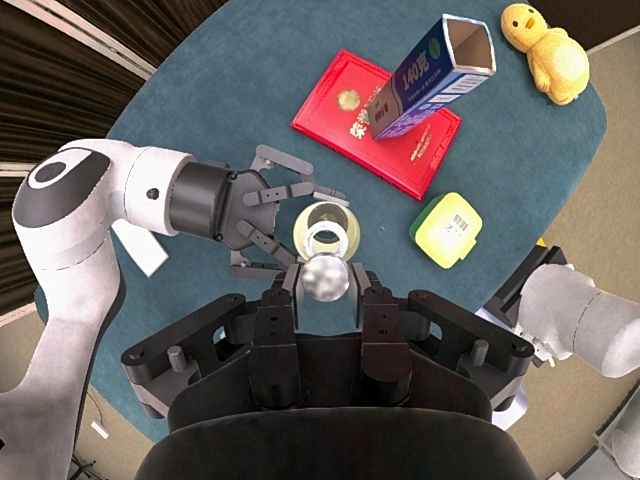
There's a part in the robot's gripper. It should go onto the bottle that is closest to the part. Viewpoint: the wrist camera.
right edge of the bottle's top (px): [343, 245]
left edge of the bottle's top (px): [307, 245]
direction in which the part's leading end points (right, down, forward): [0.02, 0.02, 1.00]
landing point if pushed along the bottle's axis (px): [326, 263]

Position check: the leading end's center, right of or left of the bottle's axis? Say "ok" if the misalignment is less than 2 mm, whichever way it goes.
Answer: ok

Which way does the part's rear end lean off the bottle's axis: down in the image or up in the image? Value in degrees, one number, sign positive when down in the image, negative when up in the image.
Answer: -9
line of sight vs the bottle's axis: 9 deg

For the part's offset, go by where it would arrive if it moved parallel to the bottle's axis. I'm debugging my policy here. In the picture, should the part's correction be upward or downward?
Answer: Upward

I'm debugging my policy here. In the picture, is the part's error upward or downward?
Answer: Downward
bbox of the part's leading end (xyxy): [302, 251, 349, 298]
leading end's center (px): [325, 275]
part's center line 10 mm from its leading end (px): [325, 277]
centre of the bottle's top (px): [325, 245]
